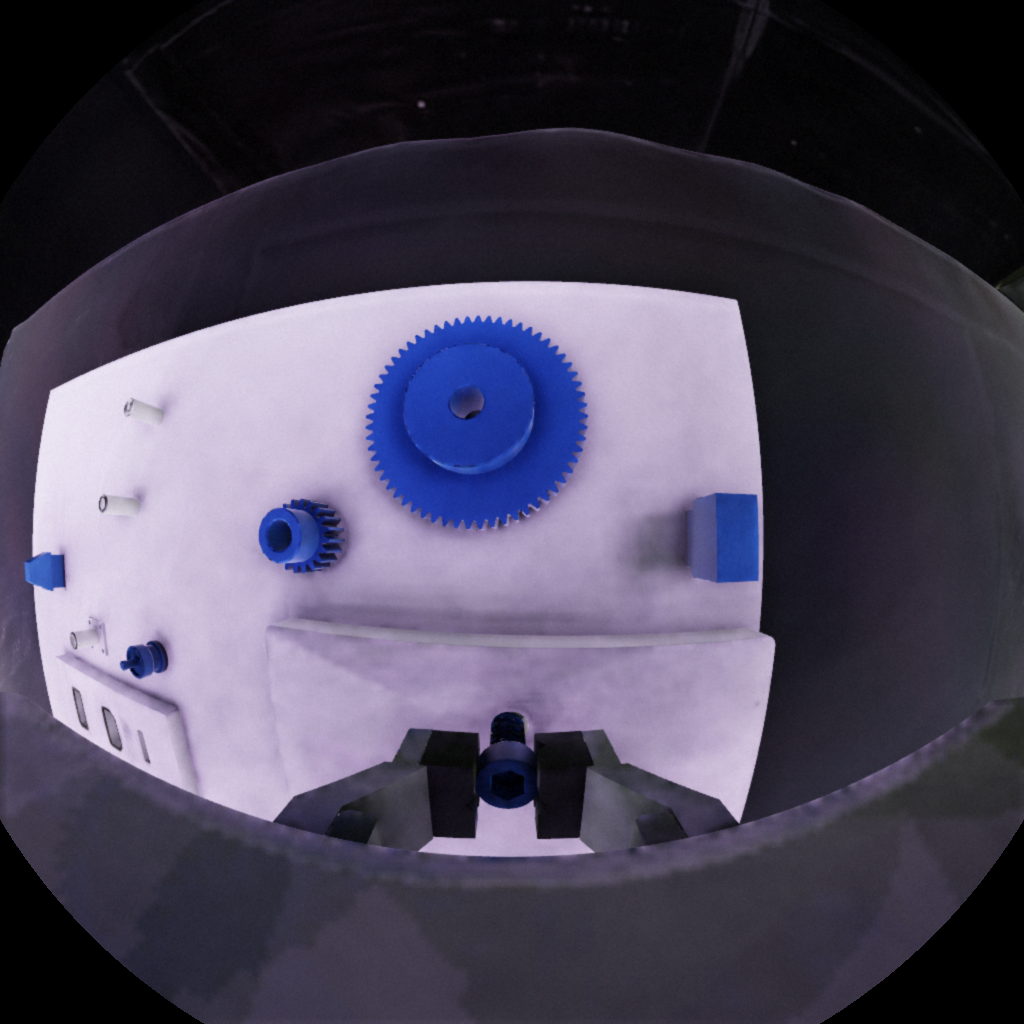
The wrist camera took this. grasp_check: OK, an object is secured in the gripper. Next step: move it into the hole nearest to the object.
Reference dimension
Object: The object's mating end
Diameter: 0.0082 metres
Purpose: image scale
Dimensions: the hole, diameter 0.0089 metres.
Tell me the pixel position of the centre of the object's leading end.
(507, 725)

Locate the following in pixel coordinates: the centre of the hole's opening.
(511, 726)

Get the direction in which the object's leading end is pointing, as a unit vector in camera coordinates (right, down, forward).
[0.00, 0.05, 1.00]

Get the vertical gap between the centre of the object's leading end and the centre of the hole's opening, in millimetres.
6.1

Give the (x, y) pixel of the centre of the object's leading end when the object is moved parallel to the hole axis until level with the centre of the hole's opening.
(508, 715)

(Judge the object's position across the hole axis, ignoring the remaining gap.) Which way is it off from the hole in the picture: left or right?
Left

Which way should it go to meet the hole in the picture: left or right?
Right

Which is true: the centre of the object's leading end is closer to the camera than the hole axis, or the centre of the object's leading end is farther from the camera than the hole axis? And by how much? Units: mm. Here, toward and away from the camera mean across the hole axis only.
3.4 mm closer

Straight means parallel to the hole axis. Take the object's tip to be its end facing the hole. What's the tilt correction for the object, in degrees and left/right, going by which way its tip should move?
3° right

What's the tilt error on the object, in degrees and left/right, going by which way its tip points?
3° left
